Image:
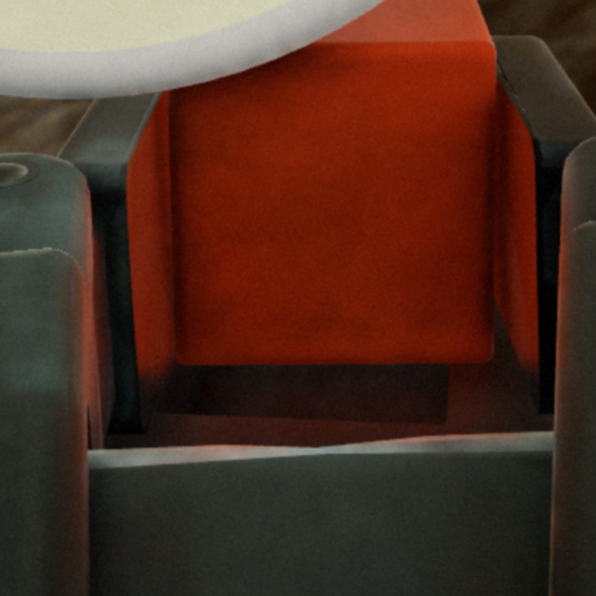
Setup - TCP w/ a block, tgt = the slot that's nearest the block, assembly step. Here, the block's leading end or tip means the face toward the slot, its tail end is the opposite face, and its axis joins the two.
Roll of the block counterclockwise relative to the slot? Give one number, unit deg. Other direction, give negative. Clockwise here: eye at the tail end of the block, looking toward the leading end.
+5

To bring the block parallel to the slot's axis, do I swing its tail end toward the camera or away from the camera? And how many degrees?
5° away

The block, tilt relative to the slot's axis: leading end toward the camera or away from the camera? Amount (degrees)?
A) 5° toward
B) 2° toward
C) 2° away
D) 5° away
D

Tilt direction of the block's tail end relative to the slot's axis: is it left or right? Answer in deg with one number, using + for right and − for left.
0

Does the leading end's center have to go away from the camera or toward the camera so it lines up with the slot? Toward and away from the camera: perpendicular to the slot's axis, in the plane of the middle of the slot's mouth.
toward

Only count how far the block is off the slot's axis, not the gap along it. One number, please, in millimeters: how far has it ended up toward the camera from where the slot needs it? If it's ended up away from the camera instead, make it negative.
-2 mm

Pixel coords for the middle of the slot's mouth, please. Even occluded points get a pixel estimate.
(314, 287)

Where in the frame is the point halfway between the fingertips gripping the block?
(333, 140)

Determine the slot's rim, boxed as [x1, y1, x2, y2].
[101, 198, 456, 425]

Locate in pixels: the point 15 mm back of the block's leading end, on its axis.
(336, 101)

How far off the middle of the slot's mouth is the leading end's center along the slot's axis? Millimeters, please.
5 mm

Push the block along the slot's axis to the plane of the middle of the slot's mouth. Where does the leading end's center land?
(337, 280)
